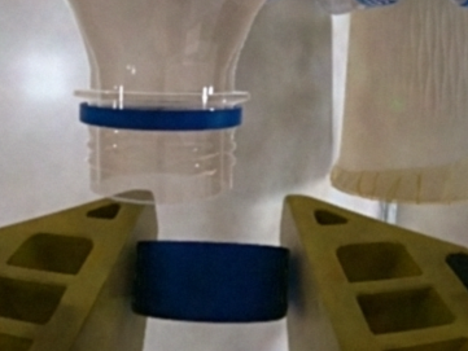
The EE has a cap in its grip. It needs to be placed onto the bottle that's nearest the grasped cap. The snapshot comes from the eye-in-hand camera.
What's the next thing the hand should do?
Swing the cap's back end 25° away from the camera, pivoting on its leading end. Shift the cap 9.0 mm left and 1.2 mm away from the camera. Then guide it straight on.
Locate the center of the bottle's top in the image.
(160, 187)
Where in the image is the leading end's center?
(210, 248)
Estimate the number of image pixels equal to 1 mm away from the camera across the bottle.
1.3
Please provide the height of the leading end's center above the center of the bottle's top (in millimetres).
11.0
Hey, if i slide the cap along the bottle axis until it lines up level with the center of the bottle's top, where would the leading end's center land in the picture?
(211, 190)
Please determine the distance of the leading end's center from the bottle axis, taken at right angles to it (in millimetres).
9.0
